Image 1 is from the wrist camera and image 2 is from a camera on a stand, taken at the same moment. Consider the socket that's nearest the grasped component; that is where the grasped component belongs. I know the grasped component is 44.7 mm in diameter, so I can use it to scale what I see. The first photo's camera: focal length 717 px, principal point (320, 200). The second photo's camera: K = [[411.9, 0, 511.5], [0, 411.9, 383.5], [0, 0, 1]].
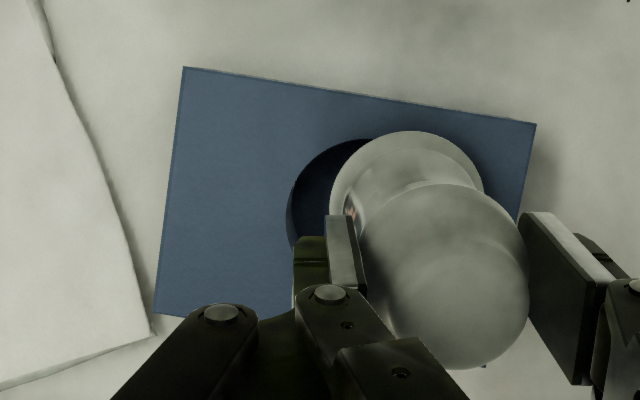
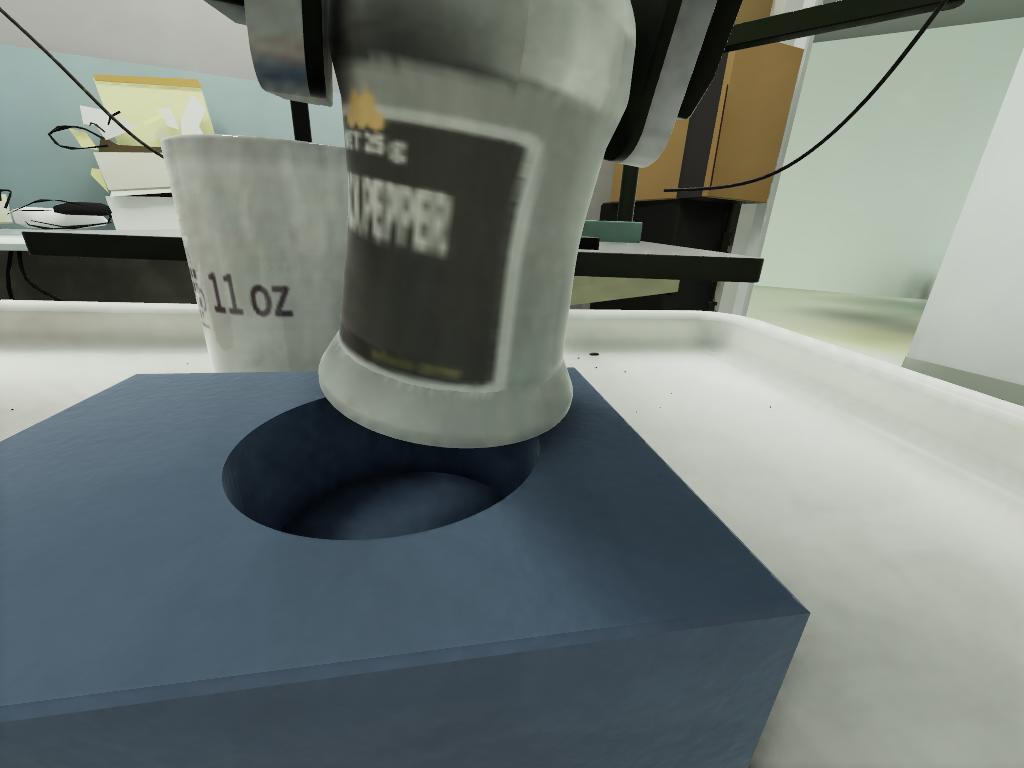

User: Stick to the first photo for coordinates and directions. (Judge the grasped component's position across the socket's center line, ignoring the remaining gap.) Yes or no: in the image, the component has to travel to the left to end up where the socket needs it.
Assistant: Yes

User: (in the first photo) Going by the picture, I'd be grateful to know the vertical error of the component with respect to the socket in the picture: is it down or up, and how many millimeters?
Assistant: Up, 6 mm

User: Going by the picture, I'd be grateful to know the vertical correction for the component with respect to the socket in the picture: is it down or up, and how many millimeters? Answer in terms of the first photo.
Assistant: Down, 6 mm

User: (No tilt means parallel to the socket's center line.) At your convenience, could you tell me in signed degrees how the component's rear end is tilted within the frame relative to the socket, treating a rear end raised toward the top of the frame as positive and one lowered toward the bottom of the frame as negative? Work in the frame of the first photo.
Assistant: -7.6°

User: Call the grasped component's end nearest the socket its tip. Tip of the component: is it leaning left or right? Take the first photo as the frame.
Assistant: Left.

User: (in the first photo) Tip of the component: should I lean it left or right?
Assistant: Right.

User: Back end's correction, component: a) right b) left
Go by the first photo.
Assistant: b
